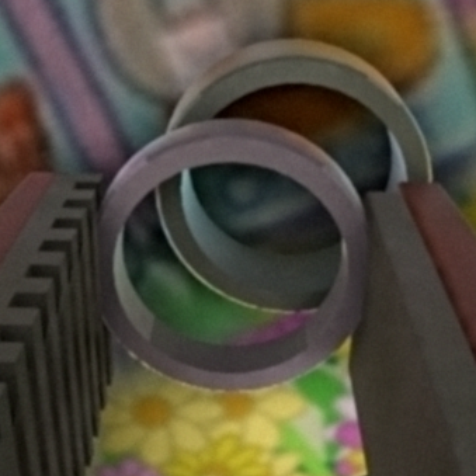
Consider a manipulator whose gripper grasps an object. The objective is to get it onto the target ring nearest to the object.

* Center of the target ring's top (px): (295, 192)
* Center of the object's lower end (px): (231, 250)
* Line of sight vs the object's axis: 24 deg
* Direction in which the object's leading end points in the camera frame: [0.01, -0.48, 0.88]
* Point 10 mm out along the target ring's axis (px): (301, 239)
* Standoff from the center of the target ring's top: 1.8 mm
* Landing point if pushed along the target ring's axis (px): (232, 241)
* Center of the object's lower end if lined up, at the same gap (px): (296, 200)

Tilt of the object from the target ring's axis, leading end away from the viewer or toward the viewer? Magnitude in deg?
Away, 1 deg

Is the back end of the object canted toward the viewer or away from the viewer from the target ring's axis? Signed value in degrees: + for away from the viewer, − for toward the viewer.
-1

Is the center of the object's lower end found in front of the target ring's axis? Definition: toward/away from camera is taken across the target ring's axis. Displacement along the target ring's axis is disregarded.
No

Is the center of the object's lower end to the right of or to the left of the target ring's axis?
Left

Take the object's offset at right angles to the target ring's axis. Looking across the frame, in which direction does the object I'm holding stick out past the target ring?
To the left.
